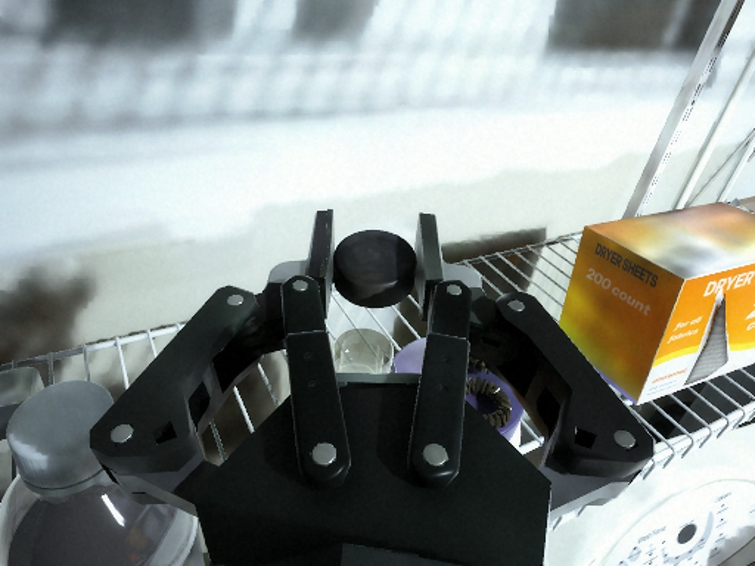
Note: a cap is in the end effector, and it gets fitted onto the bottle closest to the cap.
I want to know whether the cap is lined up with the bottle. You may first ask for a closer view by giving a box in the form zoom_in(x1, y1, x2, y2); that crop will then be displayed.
zoom_in(290, 210, 470, 390)
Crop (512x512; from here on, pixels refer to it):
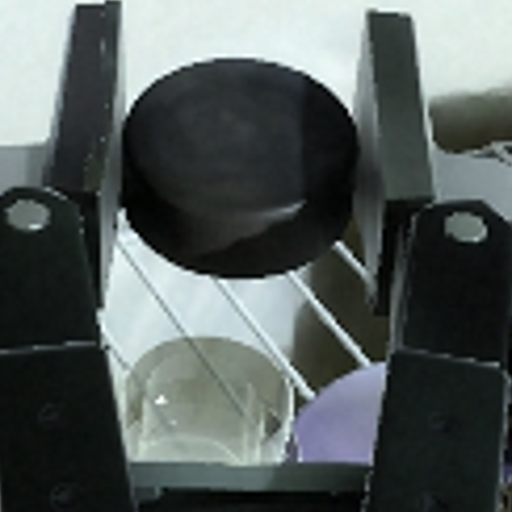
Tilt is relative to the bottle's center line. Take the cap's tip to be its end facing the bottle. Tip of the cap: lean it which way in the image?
Left
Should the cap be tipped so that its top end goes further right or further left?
right
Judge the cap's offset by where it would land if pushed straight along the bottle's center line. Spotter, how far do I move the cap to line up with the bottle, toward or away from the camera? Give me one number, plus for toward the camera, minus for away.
+2 mm
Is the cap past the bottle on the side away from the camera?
Yes
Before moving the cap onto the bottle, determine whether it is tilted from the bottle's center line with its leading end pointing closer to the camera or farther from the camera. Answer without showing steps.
farther
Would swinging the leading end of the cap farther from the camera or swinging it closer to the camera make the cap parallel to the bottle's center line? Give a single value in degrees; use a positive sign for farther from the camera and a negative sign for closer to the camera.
-10
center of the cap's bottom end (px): (237, 194)
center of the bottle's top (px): (209, 388)
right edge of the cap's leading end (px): (353, 205)
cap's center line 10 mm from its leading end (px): (240, 139)
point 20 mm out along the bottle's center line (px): (225, 280)
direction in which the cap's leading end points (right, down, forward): [-0.04, 0.69, 0.72]
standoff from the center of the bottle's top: 33 mm
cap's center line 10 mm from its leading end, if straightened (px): (246, 130)
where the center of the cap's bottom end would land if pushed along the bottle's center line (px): (211, 378)
